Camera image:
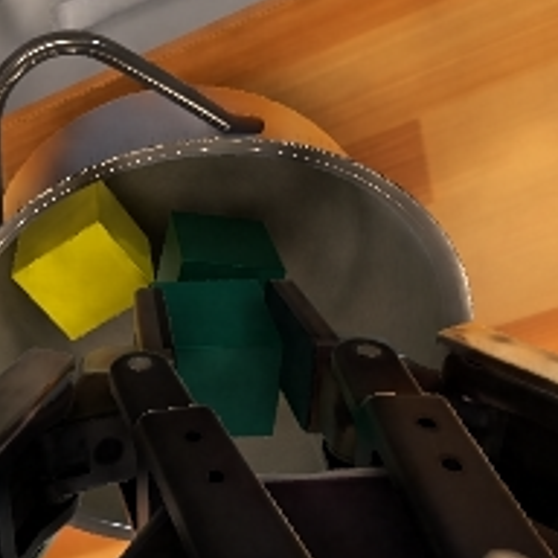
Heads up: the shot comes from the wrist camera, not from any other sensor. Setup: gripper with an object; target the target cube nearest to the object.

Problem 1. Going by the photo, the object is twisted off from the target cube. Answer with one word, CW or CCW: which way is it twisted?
CCW
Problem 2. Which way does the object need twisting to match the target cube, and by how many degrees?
Clockwise, 9°
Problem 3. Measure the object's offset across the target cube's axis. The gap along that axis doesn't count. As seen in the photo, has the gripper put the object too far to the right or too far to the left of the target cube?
It has put it too far to the left.
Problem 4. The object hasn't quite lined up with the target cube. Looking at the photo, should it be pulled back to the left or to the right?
It should be pulled back to the right.
